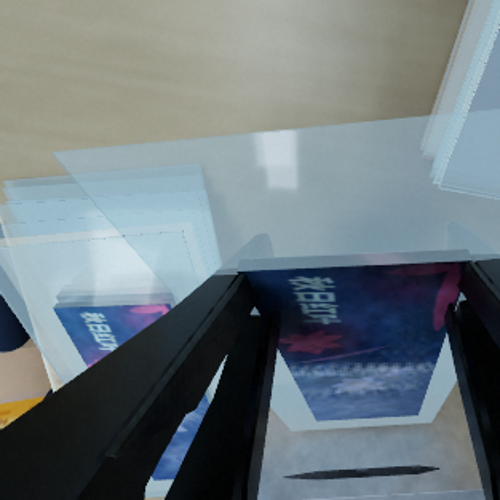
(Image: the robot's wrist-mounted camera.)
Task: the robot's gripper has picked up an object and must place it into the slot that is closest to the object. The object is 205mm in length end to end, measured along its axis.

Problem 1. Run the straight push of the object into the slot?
Not yet. Tilt the object's tail end 18 degrees farther from the camera, pivoting on its leading end. Shift the object 1.2 mm left and 19.6 mm closer to the camera. Then slide it straight in.
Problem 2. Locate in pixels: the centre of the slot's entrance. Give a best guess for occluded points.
(361, 472)
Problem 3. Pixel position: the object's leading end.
(361, 426)
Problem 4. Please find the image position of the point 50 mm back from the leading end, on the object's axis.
(359, 403)
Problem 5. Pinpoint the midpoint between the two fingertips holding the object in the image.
(355, 249)
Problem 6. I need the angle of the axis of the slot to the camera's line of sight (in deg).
23 degrees
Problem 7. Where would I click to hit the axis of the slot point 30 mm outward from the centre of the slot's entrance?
(359, 438)
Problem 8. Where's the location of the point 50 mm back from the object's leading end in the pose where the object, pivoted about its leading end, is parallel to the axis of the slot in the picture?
(359, 366)
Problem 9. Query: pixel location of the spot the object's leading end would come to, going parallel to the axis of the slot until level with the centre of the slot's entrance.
(361, 428)
